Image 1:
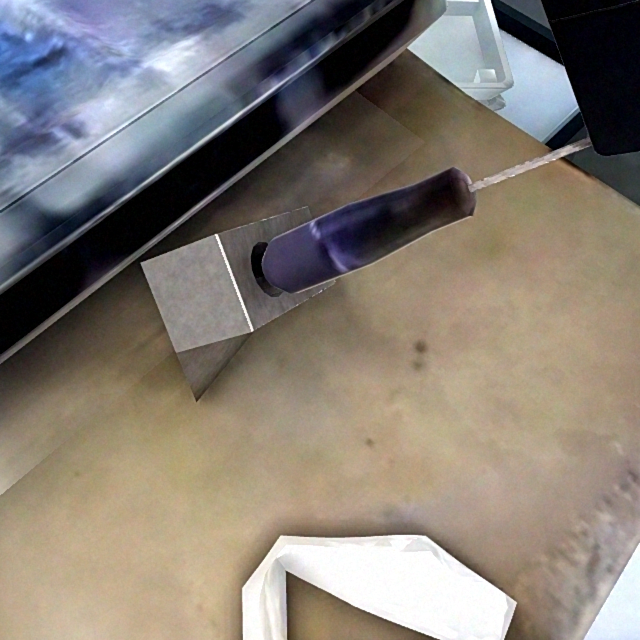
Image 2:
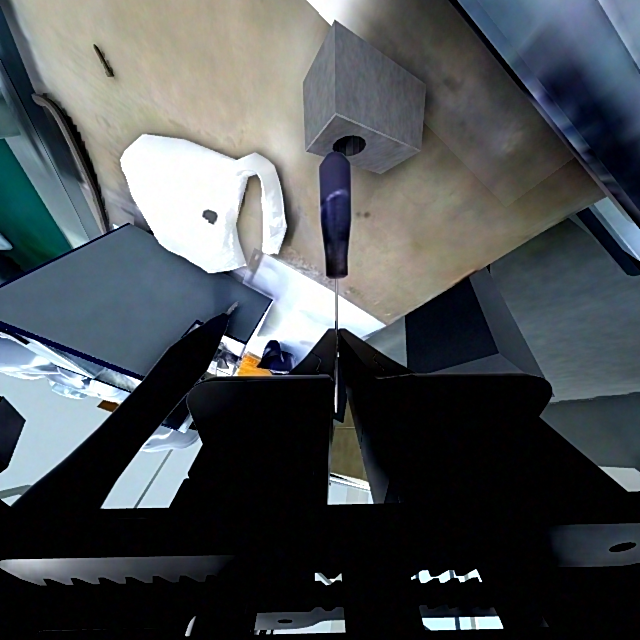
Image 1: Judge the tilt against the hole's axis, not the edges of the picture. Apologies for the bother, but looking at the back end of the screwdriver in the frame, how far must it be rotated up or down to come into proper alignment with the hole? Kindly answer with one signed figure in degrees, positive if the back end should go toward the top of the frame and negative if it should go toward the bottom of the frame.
-4°
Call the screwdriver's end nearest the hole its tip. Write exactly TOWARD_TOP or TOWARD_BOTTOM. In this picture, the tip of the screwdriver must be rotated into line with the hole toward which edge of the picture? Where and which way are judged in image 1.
TOWARD_TOP
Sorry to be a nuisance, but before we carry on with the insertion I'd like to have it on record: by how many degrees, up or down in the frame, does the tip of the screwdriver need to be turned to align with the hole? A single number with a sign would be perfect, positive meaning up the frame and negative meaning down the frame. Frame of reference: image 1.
+4°
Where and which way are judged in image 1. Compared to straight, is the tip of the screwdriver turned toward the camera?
No
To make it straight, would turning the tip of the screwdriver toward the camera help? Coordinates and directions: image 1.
Yes
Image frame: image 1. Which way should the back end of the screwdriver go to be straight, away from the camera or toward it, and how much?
Away from the camera, 2 degrees.
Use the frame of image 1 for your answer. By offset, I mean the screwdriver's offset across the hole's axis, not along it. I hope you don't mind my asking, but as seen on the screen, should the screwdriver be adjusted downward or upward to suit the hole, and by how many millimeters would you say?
Upward, 0.7 mm
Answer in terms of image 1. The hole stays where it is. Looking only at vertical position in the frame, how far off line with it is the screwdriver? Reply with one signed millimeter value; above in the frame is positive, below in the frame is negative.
-0.7 mm
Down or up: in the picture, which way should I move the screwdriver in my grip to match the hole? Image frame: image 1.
up
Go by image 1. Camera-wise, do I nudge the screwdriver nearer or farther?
farther
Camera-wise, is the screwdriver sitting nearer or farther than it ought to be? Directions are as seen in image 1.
nearer
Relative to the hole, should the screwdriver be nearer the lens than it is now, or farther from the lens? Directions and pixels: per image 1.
Farther
